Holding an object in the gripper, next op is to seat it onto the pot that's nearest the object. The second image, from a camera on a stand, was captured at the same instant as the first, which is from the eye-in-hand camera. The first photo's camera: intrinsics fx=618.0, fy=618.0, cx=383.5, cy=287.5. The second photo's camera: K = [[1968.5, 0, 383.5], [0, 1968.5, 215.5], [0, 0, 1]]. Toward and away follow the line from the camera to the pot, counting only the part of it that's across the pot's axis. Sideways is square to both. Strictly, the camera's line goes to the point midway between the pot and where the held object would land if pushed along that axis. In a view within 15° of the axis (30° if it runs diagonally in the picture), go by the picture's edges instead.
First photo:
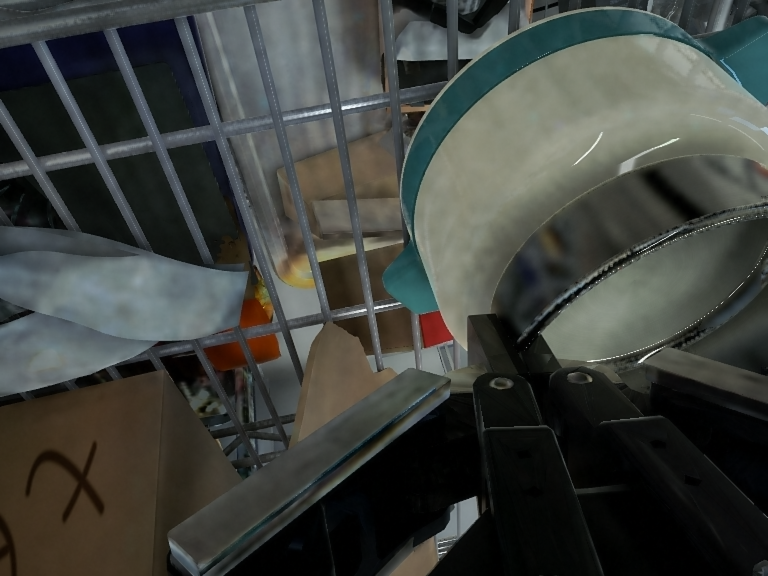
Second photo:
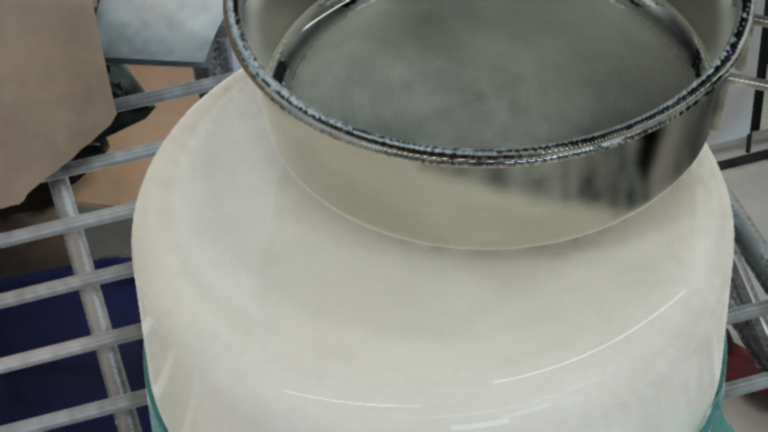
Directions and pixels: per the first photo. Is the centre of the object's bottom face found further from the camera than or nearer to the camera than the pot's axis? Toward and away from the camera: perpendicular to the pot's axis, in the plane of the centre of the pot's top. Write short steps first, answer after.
The first photo: leading end at (632, 276), pot at (625, 280)
The second photo: leading end at (488, 100), pot at (424, 184)
Let g be the gap along the axis, d the offset away from the first photo's camera, and s the offset to the right in the first photo
s ≈ 2.3 mm
In the first photo it looks -0.1 mm out along the axis: 0.83 g + 0.56 d = -0.1
In the second photo it looks 15.9 mm out along the axis: 0.73 g - 0.5 d - 0.46 s = 15.9
Solving: g = 11.5 mm, d = -17.2 mm
So: nearer
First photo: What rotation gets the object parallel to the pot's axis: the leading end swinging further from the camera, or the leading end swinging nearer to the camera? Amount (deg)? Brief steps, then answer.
If it were straight, the object would be seen about 56° from end-on
It's seen about 56° from end-on
Its rear end leans 56 - 56 = 0°
So: 0 degrees
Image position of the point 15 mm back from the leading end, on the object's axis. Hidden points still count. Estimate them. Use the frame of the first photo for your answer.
(657, 314)
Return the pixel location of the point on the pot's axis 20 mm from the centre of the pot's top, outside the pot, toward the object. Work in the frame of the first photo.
(655, 327)
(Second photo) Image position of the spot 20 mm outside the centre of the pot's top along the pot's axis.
(421, 106)
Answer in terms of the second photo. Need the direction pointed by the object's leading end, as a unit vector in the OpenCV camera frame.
[0.04, 0.72, 0.69]
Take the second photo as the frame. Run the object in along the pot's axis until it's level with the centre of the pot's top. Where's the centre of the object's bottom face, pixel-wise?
(488, 144)
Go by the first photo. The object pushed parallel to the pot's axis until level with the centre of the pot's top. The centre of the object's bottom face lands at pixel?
(615, 249)
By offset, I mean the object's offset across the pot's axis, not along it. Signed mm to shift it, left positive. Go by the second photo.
12.9 mm
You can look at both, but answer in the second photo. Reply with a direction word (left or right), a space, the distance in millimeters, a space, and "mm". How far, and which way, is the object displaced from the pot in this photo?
right 12.9 mm
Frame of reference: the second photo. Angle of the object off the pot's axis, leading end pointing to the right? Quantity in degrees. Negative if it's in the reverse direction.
0
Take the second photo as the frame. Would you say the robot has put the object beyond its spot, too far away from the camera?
Yes
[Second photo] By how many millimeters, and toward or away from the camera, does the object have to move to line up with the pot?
11.3 mm toward the camera.
